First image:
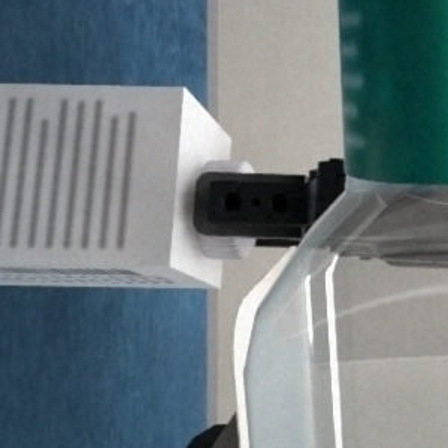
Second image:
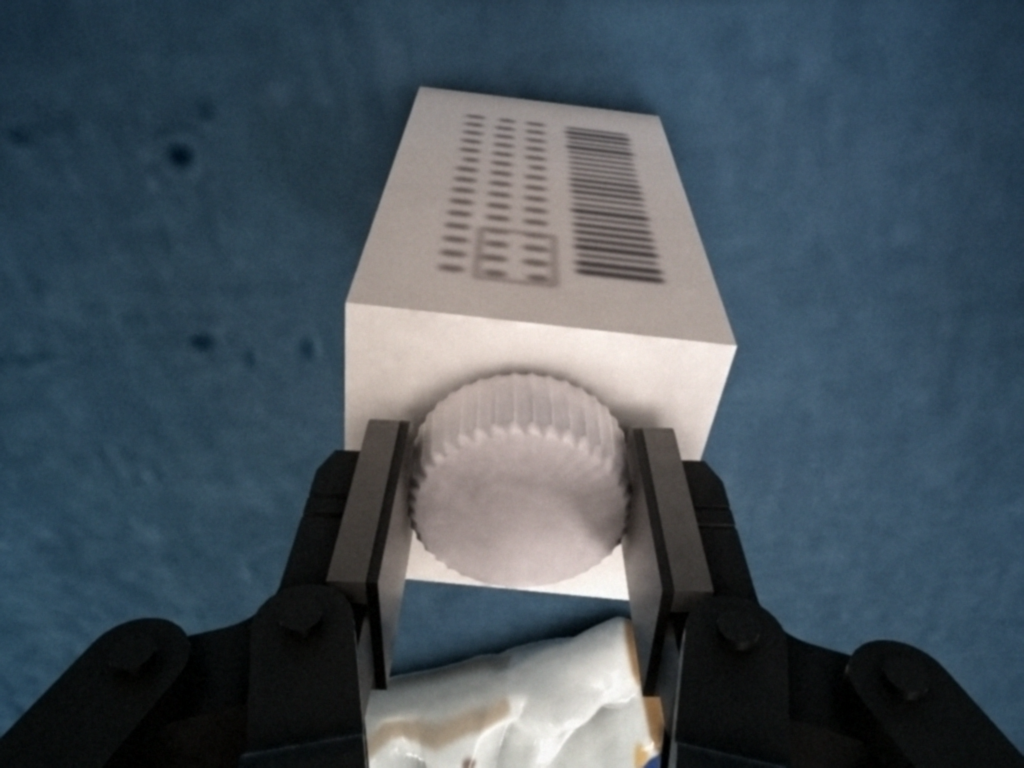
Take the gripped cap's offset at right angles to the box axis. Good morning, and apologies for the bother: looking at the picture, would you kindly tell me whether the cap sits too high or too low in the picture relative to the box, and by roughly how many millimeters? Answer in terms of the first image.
Too low, by 5 mm
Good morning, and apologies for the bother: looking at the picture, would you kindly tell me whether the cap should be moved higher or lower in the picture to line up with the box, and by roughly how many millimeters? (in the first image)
Higher, by 5 mm
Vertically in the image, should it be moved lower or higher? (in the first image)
Higher
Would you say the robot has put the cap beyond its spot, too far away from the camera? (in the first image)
No
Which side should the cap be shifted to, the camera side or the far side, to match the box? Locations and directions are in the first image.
The far side, 1 mm.
